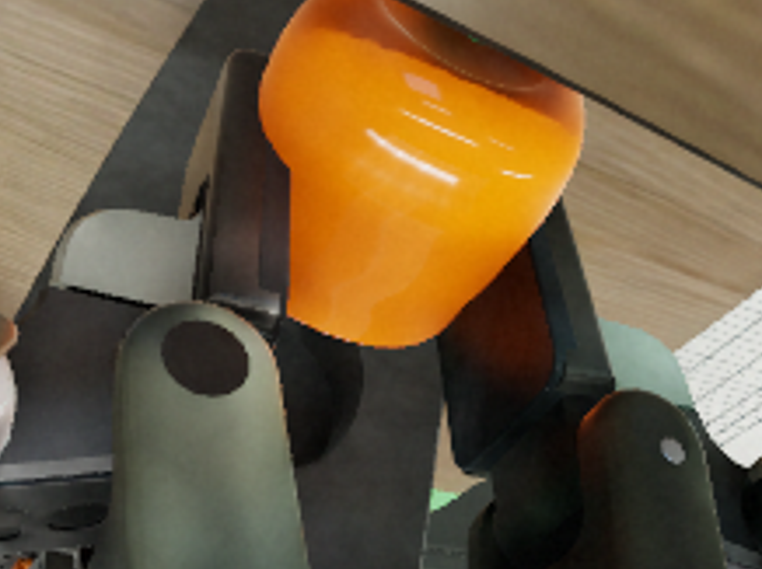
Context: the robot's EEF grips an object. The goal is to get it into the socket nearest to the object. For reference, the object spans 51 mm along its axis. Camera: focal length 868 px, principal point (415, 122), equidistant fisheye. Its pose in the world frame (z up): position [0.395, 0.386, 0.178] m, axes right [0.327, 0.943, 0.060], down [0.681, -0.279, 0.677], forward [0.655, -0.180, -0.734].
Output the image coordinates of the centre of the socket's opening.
(251, 358)

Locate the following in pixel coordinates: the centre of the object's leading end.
(342, 239)

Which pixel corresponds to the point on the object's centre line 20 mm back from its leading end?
(410, 126)

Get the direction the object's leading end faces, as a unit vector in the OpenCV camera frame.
[-0.42, 0.68, 0.60]

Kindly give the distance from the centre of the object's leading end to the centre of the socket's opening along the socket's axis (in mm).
34.4 mm

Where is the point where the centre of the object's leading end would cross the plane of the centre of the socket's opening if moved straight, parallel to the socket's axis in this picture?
(256, 373)

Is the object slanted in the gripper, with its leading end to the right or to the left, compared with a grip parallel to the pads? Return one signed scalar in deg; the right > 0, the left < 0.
0

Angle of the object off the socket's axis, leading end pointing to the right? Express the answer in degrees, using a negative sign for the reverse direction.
1

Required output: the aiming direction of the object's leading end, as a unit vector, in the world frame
[0.72, -0.69, 0.00]

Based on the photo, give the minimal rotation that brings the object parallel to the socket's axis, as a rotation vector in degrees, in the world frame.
[0, 0, -1]

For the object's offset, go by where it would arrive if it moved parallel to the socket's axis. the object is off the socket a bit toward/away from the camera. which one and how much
toward, 2.0 mm

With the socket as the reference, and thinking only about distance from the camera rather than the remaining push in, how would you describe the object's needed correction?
Further from the camera

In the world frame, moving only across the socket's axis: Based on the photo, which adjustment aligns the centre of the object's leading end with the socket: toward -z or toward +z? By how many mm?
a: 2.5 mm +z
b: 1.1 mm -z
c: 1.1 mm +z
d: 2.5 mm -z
d

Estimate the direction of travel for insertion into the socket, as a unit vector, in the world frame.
[0.71, -0.70, 0.00]
